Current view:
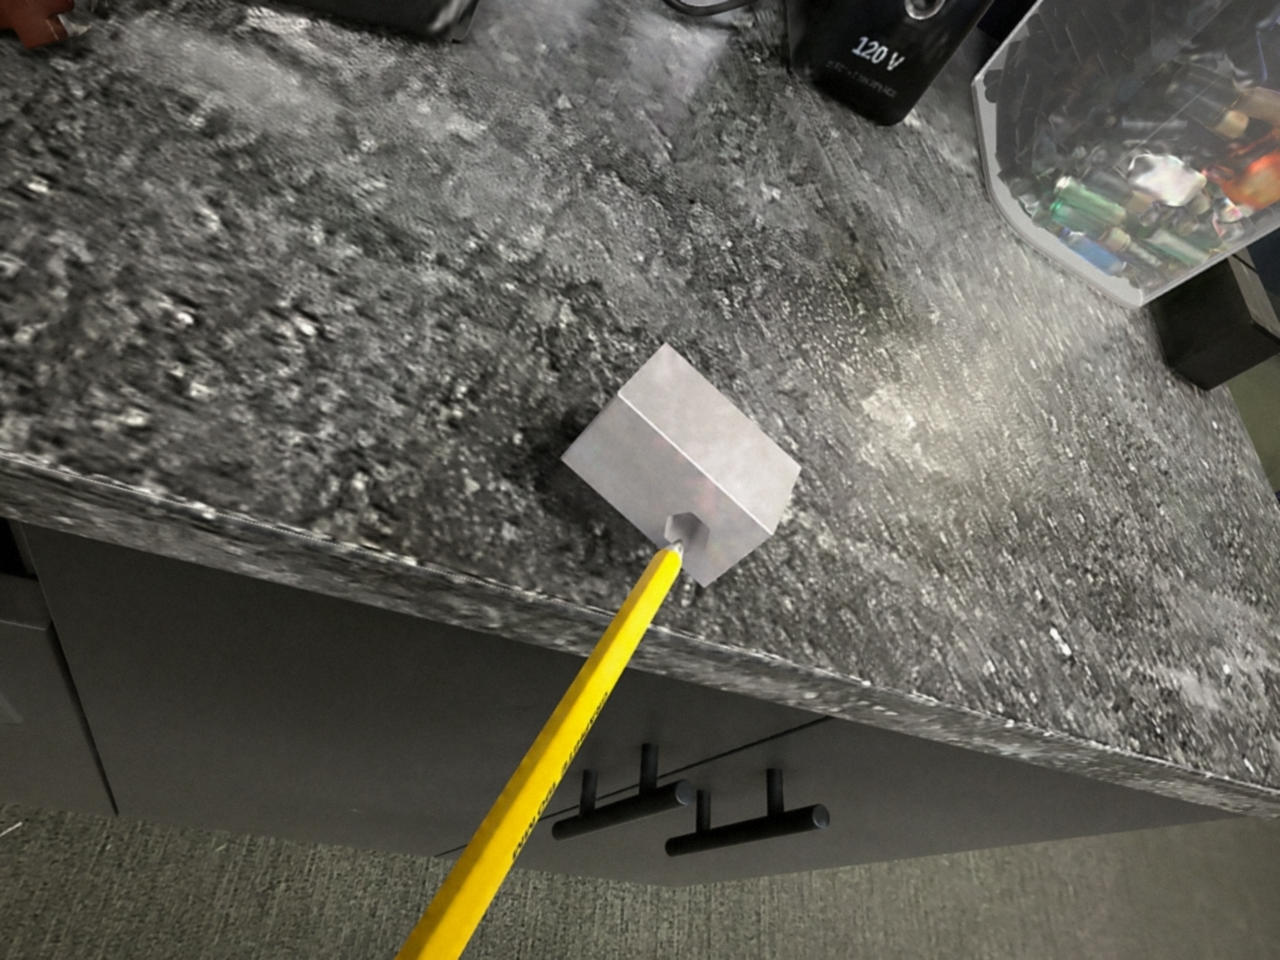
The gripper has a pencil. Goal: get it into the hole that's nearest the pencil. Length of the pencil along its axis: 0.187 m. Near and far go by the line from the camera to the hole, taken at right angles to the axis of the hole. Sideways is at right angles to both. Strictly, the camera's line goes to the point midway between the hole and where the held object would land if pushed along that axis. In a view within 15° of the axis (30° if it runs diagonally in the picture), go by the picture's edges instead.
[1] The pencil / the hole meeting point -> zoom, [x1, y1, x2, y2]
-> [620, 500, 750, 630]
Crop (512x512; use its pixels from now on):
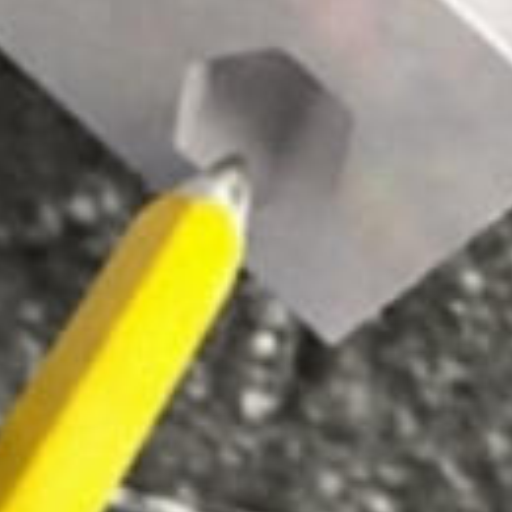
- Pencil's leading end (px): (238, 163)
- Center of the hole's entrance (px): (263, 129)
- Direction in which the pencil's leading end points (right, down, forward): [0.34, -0.42, 0.84]
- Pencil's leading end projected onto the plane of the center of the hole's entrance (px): (247, 146)
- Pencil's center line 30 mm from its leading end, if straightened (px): (77, 437)
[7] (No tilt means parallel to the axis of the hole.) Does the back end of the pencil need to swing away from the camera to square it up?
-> Yes
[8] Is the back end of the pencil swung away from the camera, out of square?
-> No
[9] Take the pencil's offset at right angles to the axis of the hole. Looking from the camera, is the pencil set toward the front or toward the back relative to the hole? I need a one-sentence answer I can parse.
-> It is set toward the back.
